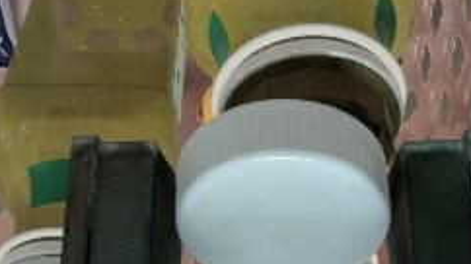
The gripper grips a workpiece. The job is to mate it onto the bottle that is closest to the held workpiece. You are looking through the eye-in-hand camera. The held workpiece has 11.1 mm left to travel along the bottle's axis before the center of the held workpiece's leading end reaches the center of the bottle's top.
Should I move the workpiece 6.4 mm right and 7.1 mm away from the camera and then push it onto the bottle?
Yes. It's already straight, so go ahead.
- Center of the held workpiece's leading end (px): [280, 176]
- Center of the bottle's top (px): [312, 157]
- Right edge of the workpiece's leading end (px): [386, 169]
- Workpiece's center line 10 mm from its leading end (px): [282, 217]
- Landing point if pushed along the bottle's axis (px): [279, 134]
